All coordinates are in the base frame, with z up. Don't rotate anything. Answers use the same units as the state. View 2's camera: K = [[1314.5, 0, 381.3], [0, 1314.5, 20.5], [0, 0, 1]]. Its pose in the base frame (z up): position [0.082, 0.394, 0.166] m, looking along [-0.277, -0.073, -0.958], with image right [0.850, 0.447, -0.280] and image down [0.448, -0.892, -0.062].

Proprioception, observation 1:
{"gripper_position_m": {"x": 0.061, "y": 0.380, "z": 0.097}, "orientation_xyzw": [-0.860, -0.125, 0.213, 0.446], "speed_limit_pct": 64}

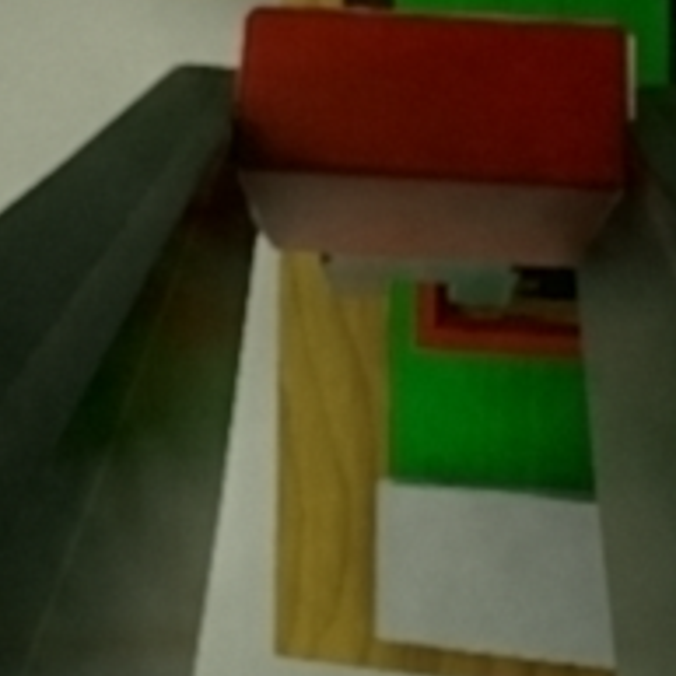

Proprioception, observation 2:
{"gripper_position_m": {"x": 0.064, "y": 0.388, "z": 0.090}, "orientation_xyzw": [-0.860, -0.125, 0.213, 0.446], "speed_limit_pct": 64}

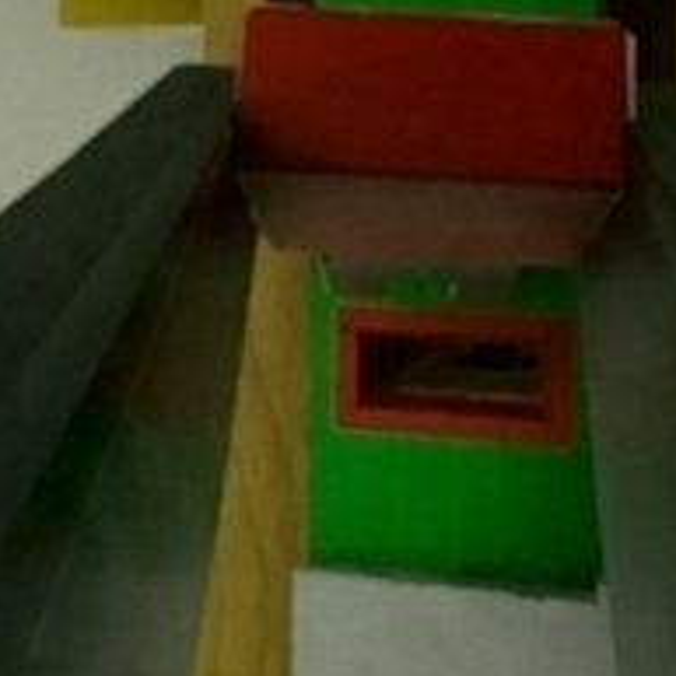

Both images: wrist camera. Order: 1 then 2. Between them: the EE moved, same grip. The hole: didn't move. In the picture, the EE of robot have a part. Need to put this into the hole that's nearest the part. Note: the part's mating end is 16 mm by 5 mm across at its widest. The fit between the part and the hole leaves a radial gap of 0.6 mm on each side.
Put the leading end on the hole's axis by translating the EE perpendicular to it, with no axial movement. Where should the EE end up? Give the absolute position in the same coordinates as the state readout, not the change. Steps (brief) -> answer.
Now at {"x": 0.064, "y": 0.388, "z": 0.090}
Move by {"x": 0.006, "y": -0.007, "z": 0.000}
x: 0.064 + 0.006 = 0.070
y: 0.388 - 0.007 = 0.381
z: 0.090 + 0.000 = 0.090
Final answer: {"x": 0.070, "y": 0.381, "z": 0.090}
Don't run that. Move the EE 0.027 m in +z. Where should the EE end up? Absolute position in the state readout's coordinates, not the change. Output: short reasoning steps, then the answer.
Now at {"x": 0.064, "y": 0.388, "z": 0.090}
Move by {"x": 0.000, "y": 0.000, "z": 0.027}
x: 0.064 + 0.000 = 0.064
y: 0.388 + 0.000 = 0.388
z: 0.090 + 0.027 = 0.117
Final answer: {"x": 0.064, "y": 0.388, "z": 0.117}
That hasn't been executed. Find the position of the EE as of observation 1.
{"x": 0.061, "y": 0.380, "z": 0.097}
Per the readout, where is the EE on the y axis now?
0.388
